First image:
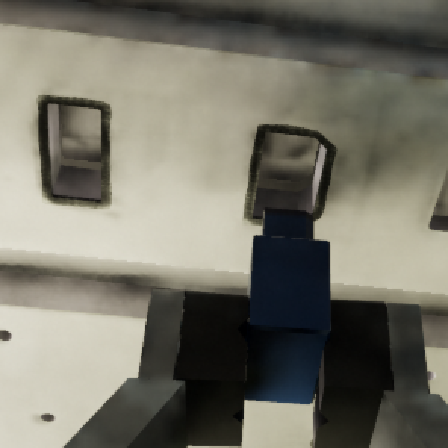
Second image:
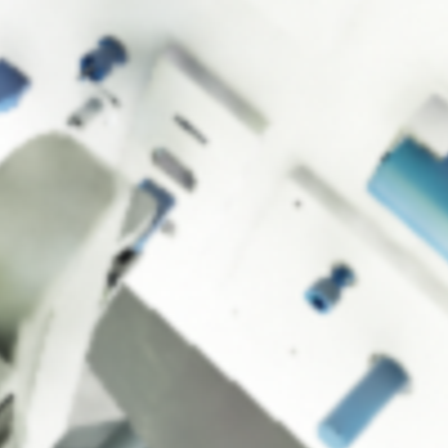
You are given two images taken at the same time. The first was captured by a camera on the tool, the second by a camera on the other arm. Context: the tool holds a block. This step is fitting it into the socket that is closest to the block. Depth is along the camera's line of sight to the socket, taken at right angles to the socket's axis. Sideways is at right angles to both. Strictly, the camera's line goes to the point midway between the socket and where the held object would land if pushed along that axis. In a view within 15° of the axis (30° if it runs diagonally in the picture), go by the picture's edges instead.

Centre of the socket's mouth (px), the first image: (289, 180)
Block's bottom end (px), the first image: (284, 241)
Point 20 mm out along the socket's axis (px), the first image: (287, 263)
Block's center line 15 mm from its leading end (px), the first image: (282, 316)
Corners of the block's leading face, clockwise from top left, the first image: (264, 207), (315, 211), (303, 272), (256, 269)
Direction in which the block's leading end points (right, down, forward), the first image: [0.02, -0.78, 0.62]
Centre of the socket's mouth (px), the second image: (174, 169)
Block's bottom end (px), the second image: (160, 192)
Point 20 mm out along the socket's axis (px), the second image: (143, 198)
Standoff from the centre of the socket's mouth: 12.3 mm
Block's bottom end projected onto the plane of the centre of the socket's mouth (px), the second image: (179, 174)
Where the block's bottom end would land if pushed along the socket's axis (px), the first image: (285, 192)

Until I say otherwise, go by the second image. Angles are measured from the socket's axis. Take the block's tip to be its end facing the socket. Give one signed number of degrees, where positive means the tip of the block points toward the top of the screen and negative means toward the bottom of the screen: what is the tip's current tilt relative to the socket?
6

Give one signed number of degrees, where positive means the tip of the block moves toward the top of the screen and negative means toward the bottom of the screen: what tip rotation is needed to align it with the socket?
-6

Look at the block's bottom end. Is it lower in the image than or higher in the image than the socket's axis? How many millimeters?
2.7 mm lower

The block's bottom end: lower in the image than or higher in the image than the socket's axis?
Lower

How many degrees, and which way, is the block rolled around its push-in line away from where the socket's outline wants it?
2° counterclockwise.

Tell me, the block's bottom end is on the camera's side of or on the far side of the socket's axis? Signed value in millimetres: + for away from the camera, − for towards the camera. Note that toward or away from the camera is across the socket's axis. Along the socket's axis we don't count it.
-0.4

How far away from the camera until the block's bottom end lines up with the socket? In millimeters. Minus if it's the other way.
0.4

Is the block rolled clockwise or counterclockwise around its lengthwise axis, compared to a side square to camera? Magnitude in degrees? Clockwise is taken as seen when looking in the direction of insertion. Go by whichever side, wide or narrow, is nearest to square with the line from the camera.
Unclear from this view: somewhere between 8° clockwise and 41° counterclockwise. A closer look or another angle would help.
